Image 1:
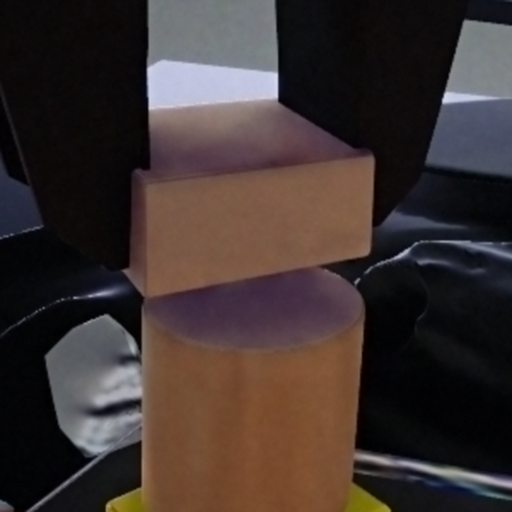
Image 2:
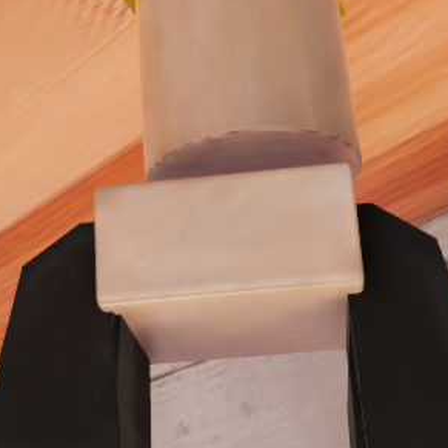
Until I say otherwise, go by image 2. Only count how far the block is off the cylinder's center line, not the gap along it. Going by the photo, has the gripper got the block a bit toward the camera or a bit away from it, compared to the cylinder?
A bit toward the camera, 5.4 mm.

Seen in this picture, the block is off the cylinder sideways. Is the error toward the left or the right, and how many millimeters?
Toward the left, 3.3 mm

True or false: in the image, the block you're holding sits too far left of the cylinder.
True
